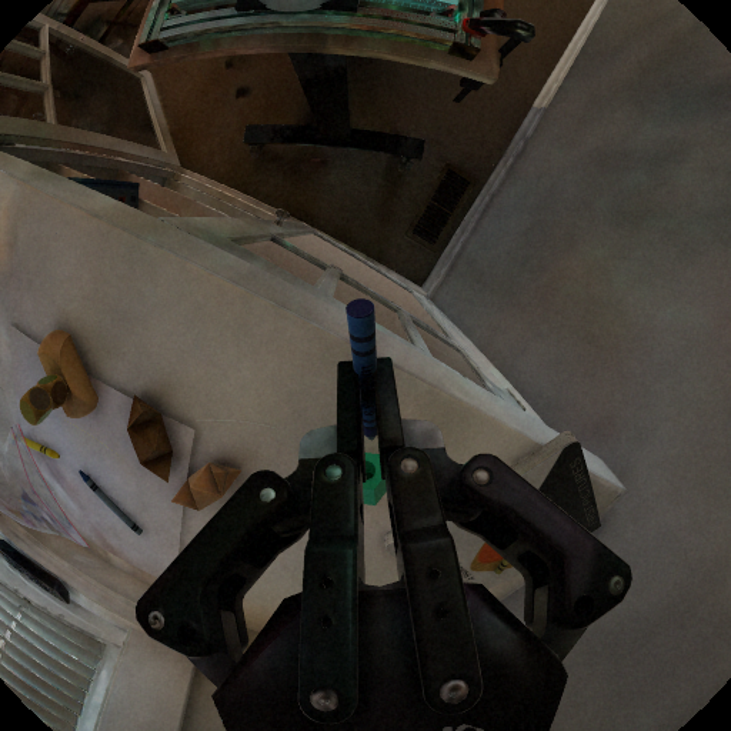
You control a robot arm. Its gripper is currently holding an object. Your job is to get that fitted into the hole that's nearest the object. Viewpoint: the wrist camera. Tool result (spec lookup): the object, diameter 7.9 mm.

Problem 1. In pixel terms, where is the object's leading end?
(371, 438)
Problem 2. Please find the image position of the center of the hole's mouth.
(365, 470)
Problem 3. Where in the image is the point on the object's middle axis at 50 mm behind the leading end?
(366, 381)
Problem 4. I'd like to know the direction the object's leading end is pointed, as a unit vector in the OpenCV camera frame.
[0.05, 0.60, 0.80]
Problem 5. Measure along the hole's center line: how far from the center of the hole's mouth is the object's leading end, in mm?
Unclear from this far: roughly 14 to 34 mm. A closer look would help.
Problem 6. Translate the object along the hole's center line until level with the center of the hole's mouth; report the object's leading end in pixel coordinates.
(372, 455)
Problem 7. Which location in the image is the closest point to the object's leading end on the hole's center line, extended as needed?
(363, 455)
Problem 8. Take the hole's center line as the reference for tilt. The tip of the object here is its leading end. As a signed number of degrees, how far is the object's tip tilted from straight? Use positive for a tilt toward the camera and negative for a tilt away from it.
+2°
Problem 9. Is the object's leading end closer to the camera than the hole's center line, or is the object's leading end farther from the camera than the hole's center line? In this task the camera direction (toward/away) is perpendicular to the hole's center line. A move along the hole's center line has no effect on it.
Farther
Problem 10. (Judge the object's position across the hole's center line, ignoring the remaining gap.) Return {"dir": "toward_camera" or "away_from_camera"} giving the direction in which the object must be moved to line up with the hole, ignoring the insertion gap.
{"dir": "toward_camera"}
